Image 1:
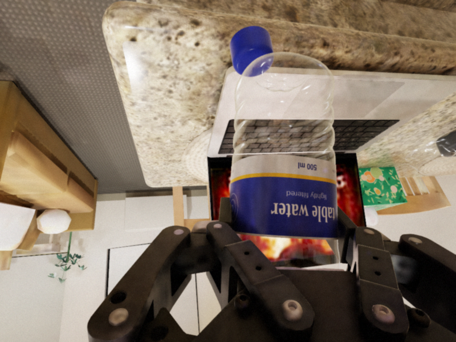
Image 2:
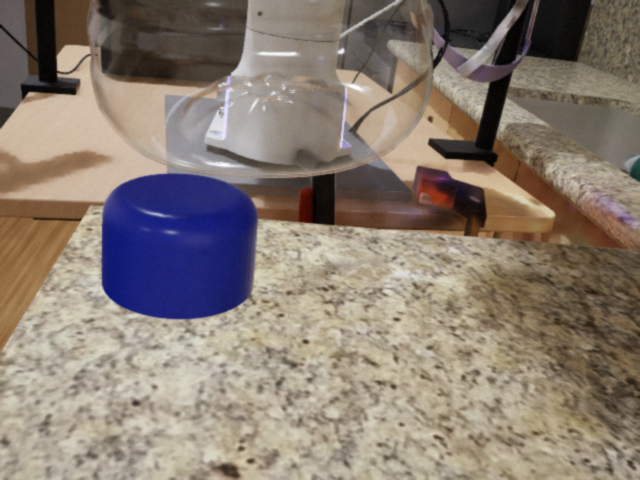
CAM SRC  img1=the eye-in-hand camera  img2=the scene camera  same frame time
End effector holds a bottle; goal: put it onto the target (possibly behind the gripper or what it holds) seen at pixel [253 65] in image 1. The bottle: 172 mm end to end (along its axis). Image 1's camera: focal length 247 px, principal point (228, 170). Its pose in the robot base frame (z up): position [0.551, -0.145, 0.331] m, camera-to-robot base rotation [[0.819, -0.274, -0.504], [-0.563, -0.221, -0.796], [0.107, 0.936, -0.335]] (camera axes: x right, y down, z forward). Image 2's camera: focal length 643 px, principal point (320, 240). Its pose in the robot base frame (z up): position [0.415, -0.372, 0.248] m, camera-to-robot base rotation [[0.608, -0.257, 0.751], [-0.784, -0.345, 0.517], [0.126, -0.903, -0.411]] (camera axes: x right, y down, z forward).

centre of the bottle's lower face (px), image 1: (281, 75)
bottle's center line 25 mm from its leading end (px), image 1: (281, 108)
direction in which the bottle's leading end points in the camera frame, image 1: [0.06, -0.98, 0.20]
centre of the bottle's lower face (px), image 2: (269, 121)
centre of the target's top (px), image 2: (183, 192)
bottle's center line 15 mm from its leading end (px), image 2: (266, 48)
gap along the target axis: 14 mm
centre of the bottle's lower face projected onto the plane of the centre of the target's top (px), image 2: (262, 186)
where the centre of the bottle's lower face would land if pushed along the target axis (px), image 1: (278, 59)
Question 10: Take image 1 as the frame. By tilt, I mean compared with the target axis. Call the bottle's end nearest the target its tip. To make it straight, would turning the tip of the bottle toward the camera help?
No
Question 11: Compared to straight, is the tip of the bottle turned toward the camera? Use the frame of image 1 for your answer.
Yes
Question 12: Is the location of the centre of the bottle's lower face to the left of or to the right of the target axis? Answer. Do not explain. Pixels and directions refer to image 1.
right
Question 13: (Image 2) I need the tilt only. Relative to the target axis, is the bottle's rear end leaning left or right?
left
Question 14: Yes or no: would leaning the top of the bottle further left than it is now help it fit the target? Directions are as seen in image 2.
no
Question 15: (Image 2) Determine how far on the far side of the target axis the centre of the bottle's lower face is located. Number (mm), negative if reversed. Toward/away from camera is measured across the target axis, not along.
7
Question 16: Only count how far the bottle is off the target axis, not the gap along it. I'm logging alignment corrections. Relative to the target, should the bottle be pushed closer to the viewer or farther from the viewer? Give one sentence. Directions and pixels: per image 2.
It should be pushed closer to the viewer.
